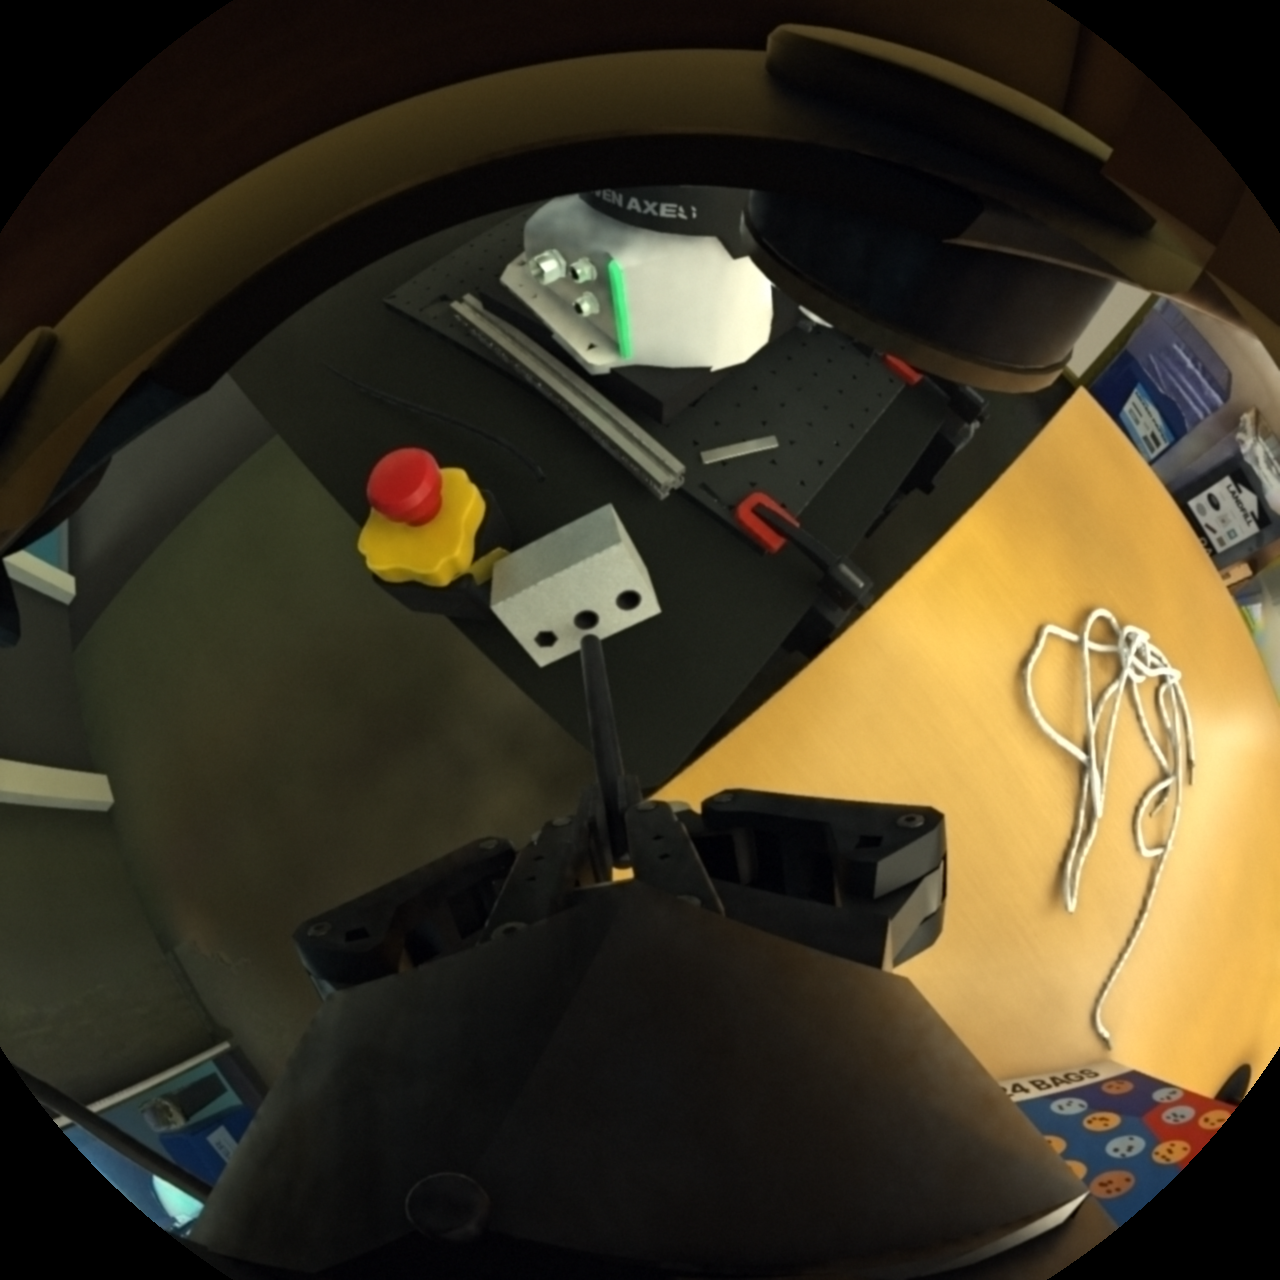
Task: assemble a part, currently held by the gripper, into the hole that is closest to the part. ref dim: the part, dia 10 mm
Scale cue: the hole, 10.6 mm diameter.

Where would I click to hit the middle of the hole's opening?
[586, 620]
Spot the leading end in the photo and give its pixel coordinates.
[589, 639]
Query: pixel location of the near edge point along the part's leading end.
[588, 632]
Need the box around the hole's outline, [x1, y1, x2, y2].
[575, 611, 597, 628]
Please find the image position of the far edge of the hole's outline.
[587, 628]
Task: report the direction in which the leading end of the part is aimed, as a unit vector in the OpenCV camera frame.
[-0.16, -0.57, 0.81]
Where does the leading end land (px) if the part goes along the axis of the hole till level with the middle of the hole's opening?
[587, 625]
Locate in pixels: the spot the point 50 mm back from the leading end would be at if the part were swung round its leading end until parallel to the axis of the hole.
[602, 719]
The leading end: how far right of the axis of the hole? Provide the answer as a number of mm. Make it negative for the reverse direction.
0
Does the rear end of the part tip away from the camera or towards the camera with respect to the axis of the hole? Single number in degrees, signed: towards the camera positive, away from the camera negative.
7
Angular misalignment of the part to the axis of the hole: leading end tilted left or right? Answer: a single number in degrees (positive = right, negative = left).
1
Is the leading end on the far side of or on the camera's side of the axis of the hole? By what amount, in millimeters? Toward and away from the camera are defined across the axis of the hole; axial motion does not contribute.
Far side, 4 mm
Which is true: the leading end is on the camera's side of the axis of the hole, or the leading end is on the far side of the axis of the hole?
Far side
